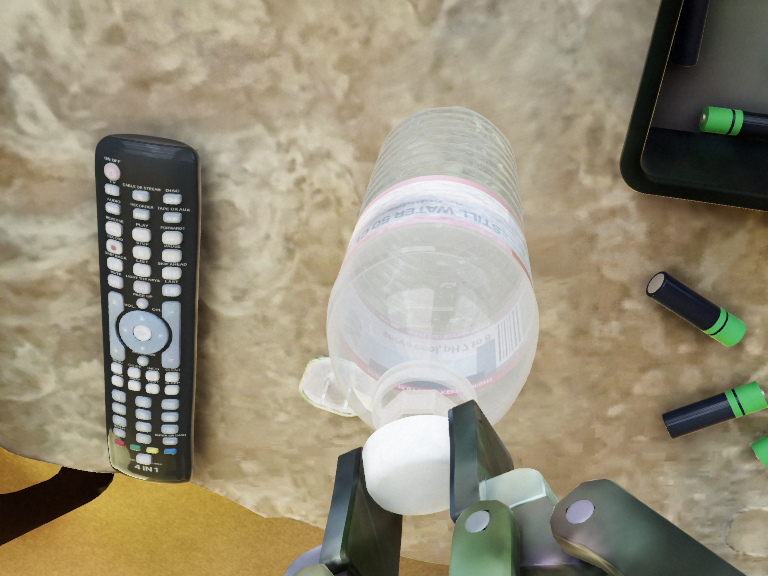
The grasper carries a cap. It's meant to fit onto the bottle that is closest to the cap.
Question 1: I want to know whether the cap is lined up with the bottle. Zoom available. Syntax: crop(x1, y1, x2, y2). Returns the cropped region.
crop(290, 330, 480, 520)
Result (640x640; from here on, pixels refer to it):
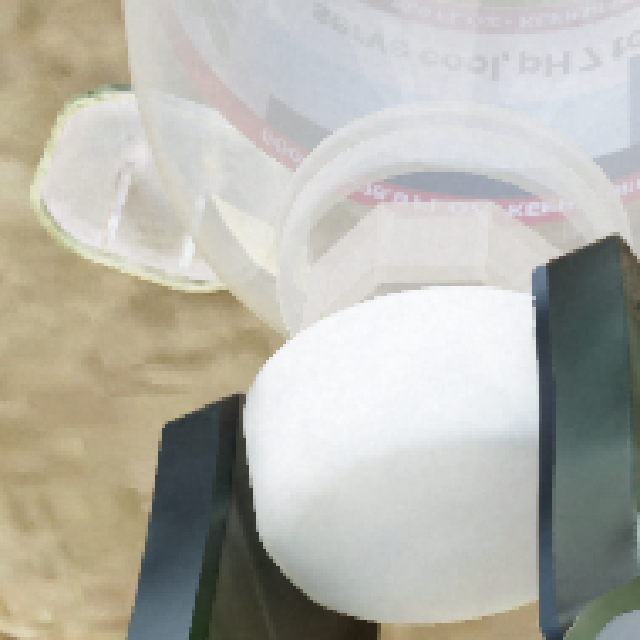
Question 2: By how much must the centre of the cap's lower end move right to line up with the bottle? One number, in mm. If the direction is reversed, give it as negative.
0.5
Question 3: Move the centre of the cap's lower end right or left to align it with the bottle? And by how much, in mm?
0.5 mm right
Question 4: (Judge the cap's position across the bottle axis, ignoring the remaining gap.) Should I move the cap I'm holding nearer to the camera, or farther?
I should move it farther.
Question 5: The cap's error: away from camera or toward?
Toward the camera.
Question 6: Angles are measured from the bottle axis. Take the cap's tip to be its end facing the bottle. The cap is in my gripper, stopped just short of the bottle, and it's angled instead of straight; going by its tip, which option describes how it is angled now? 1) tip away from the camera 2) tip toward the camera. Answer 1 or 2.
2
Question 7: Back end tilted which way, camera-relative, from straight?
Away from the camera.
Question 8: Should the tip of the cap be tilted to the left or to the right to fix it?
The tip should be tilted to the right.
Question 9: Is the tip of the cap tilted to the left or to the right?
The tip is tilted to the left.
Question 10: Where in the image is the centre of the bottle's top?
(439, 374)
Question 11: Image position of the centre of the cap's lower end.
(429, 400)
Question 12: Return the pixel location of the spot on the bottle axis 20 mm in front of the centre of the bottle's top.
(421, 571)
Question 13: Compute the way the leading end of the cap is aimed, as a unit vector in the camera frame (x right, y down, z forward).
[-0.11, -0.68, 0.72]
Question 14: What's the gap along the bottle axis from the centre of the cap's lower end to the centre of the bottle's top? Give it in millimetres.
5.4 mm
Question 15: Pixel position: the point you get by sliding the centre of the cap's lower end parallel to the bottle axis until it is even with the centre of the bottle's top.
(434, 350)
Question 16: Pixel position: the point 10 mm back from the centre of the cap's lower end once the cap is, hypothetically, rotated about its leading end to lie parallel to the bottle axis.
(419, 498)
